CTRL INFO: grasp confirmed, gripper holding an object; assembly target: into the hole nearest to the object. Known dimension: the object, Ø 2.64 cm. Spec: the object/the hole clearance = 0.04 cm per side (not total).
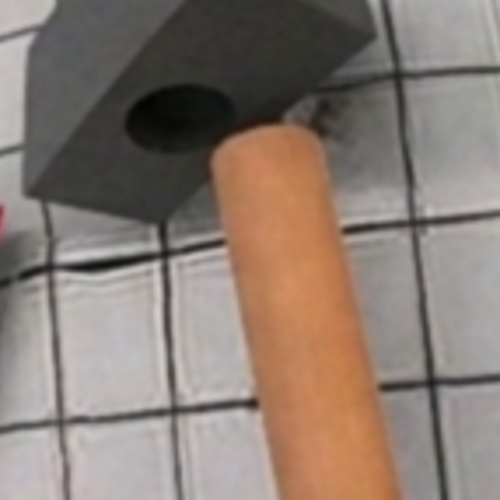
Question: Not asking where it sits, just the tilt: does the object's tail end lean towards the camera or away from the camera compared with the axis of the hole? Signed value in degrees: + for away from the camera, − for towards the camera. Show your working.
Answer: If it were straight, the object would be seen about 55° from end-on
It's seen about 63° from end-on
Its tail end leans 63 - 55 = 8° away from the camera, so its leading end points towards the camera
Answer: 8

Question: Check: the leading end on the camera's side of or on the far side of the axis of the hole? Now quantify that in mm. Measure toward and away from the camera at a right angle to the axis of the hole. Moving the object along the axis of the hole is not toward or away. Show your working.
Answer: Leading end at [265, 151], hole at [180, 120]
Gap along the axis ≈ 9.9 mm
Pushed straight in, it lands at [259, 119]
Its miss has a component of 9.6 px away from the camera
Scale that way ≈ 2.5 px/mm
Offset = 9.6 / 2.5 = 3.8 mm
Answer: Far side, 3.8 mm

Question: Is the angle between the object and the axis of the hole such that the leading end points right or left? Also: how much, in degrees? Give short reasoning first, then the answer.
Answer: Leading end at [265, 151]
50 mm back along its center line: [308, 350]
If it were straight, that would be at [297, 342]
The difference has a component of 11.6 px right
At about 4.62 px/mm, that's 11.6 / 4.62 = 2.5 mm
Its tail end leans asin(2.5 / 50) = 3° that way, so its leading end points left
Answer: Left, 3 degrees

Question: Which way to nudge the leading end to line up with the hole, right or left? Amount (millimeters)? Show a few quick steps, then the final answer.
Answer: Leading end at [265, 151], hole at [180, 120]
Gap along the axis ≈ 9.9 mm
Pushed straight in, it lands at [259, 119]
Its miss has a component of 78.8 px right
Scale that way ≈ 4.16 px/mm
Offset = 78.8 / 4.16 = 18.9 mm
Answer: Left, 18.9 mm

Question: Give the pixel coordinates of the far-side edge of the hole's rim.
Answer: [187, 152]

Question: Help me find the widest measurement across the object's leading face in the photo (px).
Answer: 111 px

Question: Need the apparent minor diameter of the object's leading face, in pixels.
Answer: 49 px

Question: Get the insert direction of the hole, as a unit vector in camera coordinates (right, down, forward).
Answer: [-0.18, -0.95, 0.25]

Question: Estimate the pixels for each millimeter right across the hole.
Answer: 4.2
